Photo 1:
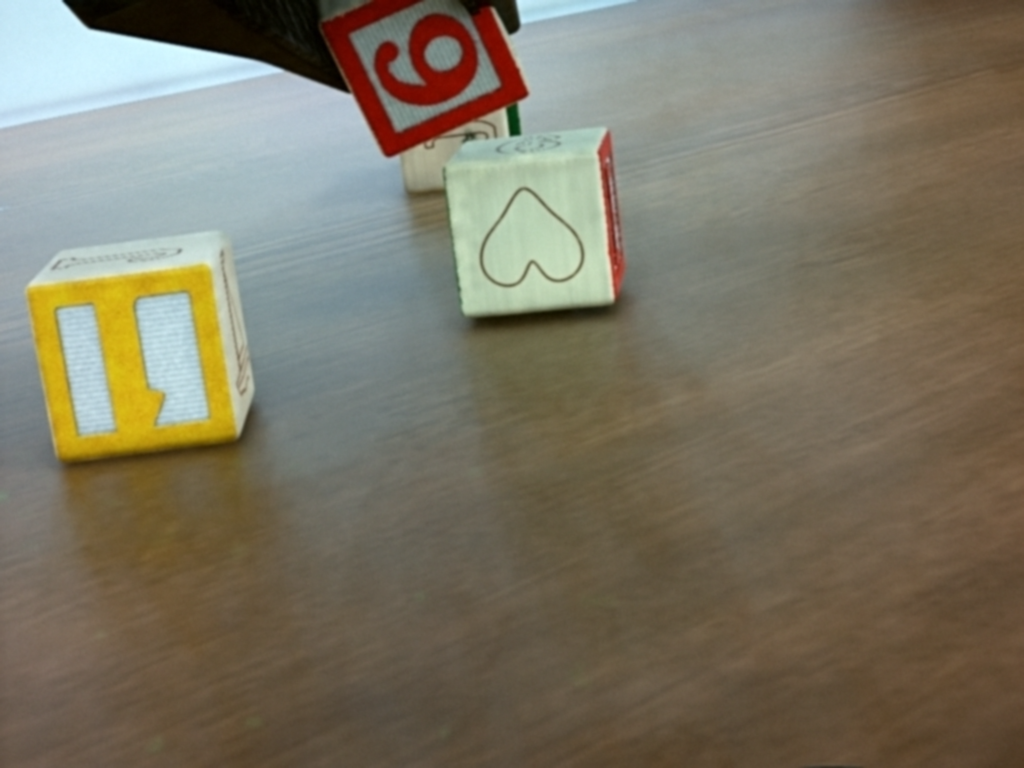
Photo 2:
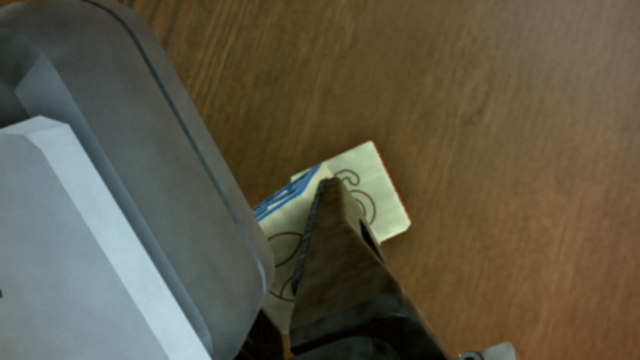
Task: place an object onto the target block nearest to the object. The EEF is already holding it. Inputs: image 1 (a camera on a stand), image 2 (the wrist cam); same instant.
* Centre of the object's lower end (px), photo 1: (451, 99)
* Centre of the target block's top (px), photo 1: (527, 144)
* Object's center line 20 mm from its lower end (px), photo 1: (408, 9)
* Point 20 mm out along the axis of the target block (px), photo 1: (515, 41)
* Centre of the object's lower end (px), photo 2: (313, 226)
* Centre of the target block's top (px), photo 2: (349, 200)
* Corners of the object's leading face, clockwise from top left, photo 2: (245, 213), (323, 159), (382, 240), (303, 289)
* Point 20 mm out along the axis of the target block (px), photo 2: (345, 193)
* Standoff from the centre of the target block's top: 10.7 mm
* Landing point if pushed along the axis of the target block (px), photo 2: (316, 228)
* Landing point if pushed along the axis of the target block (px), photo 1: (458, 154)
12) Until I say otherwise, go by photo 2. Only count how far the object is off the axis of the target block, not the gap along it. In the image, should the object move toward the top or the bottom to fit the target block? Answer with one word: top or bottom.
top
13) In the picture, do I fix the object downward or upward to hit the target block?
Fix it upward in the picture.
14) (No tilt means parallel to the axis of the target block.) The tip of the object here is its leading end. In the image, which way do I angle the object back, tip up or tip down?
Tip down
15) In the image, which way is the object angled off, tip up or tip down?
Tip up
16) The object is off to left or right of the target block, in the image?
Left
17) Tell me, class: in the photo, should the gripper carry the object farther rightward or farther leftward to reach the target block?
It should carry it farther rightward.
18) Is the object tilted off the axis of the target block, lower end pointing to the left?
No
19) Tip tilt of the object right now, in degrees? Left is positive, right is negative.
-5°
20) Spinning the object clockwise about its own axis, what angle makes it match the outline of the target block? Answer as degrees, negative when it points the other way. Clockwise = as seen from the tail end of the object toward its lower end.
9
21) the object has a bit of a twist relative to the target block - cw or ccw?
ccw
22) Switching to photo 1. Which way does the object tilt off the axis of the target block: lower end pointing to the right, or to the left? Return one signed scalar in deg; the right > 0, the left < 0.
16
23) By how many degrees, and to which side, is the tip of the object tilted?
16° to the right
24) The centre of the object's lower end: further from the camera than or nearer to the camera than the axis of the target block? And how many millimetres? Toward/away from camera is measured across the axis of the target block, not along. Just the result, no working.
Nearer, 2.1 mm
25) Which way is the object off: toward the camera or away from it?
Toward the camera, 2.1 mm.
